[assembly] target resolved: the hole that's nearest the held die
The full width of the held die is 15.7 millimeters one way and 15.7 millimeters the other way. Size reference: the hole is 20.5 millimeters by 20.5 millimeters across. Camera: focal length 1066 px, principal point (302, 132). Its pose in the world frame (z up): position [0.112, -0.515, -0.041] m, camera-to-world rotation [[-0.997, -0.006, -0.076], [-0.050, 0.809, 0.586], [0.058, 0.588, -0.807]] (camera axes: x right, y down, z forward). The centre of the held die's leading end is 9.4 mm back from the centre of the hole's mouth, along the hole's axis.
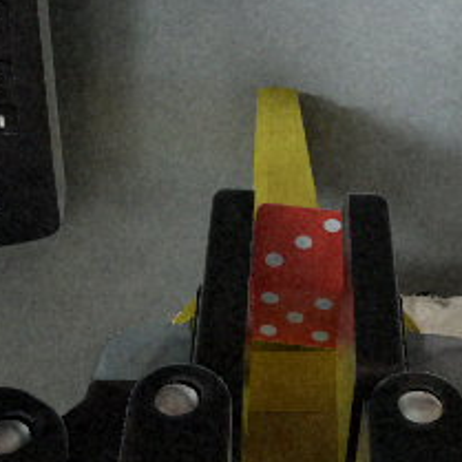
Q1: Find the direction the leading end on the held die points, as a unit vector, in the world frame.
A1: [-0.01, 0.99, -0.14]
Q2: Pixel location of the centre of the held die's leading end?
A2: (298, 307)
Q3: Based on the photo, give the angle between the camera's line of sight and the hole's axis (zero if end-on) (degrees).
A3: 42
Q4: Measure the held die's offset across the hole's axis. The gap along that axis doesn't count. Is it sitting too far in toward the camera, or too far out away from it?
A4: Too far out away from it
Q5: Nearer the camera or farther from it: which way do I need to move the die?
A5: Nearer the camera.
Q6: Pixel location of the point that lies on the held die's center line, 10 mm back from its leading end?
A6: (301, 266)
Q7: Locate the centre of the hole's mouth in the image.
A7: (296, 359)
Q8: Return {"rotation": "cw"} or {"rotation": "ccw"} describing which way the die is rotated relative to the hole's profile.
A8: {"rotation": "cw"}
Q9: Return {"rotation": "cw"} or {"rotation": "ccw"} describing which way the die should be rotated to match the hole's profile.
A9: {"rotation": "ccw"}
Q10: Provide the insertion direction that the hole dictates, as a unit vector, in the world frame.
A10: [0.00, 1.00, 0.00]
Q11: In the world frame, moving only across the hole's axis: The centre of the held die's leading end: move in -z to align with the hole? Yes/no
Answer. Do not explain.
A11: no
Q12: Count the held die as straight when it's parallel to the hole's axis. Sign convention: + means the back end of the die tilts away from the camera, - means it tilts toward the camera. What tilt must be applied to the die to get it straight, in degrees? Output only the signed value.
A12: +8
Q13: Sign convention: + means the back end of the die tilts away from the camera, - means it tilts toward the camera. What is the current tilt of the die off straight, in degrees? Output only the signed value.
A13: -8
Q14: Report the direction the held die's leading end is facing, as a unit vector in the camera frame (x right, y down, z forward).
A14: [-0.05, 0.72, 0.69]
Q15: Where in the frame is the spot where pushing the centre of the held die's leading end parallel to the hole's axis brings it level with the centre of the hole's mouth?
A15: (296, 348)
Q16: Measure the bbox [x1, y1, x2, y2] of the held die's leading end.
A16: [242, 262, 351, 354]
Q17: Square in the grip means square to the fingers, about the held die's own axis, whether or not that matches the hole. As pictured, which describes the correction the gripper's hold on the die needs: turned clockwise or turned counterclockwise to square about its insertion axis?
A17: It needs to be turned counterclockwise.
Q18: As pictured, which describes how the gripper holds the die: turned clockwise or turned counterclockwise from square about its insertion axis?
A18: It's held turned clockwise from square.
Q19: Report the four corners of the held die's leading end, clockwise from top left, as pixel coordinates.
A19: (256, 262), (351, 274), (344, 354), (242, 342)
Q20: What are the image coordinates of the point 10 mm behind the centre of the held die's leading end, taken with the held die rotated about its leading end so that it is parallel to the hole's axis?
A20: (301, 259)
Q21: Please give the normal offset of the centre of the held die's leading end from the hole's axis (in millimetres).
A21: 2.4
